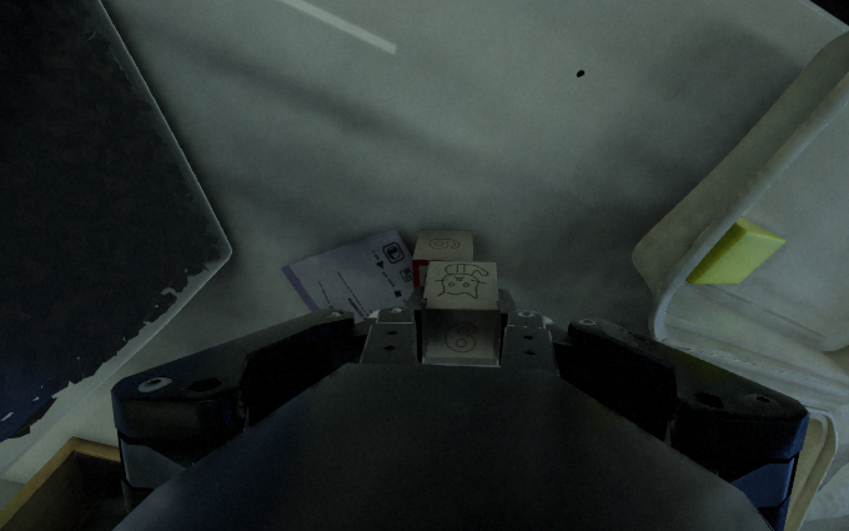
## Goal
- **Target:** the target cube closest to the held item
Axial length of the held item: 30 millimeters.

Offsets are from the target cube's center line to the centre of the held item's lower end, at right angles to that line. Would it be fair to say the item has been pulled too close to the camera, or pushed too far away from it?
pulled
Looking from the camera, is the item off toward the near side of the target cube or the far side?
Near side
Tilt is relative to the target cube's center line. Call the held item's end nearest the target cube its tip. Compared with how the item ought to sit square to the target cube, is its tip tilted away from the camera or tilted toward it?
Toward it
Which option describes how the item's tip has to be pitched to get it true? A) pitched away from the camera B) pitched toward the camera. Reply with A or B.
A
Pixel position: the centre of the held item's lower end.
(462, 286)
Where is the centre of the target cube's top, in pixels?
(442, 285)
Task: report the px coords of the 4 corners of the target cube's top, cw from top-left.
(411, 259), (472, 261), (470, 309), (414, 307)
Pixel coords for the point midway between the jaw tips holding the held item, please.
(460, 310)
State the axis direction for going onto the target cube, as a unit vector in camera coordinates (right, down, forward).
[0.02, -0.54, 0.84]
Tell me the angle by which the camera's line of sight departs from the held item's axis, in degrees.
41°
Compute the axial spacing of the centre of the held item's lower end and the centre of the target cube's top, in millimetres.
9 mm
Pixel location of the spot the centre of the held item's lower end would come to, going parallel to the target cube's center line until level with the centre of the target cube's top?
(462, 275)
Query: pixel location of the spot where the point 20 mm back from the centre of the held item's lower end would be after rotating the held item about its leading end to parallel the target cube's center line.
(460, 314)
